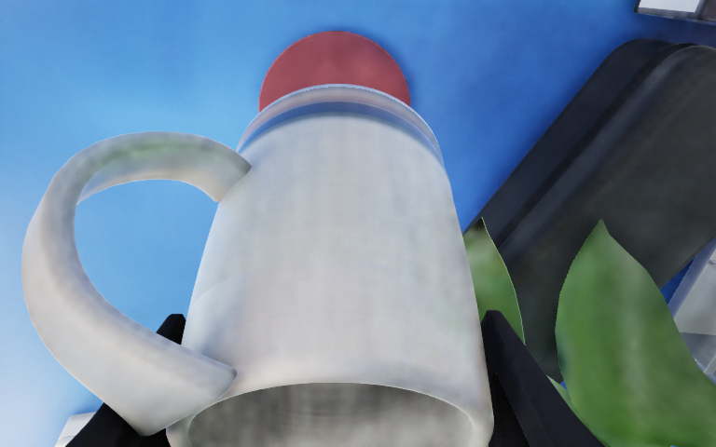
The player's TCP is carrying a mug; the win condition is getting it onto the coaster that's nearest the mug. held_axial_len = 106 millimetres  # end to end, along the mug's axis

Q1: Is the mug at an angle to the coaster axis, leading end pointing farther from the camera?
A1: no
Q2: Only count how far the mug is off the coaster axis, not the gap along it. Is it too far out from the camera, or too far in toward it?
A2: Too far in toward the camera, 1.6 mm.
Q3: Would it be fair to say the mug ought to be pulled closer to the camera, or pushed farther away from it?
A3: pushed
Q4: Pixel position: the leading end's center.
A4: x=339, y=180
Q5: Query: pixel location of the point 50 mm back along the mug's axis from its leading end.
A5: x=339, y=278
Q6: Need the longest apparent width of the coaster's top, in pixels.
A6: 153 px
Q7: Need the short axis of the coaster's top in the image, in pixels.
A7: 151 px
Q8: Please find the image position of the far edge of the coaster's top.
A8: x=354, y=181
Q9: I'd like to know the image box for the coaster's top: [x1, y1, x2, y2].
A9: [258, 31, 411, 182]
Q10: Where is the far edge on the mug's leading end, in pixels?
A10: x=362, y=250
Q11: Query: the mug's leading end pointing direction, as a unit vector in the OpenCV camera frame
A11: [-0.03, -0.67, 0.74]
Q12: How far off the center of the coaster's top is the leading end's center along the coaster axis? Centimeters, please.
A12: 10.09 cm
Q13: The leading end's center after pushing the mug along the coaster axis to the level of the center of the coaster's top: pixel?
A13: x=324, y=113
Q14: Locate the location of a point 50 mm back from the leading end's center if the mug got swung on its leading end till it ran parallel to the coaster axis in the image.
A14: x=354, y=245
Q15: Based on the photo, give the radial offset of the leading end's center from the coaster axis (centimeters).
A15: 0.69 cm
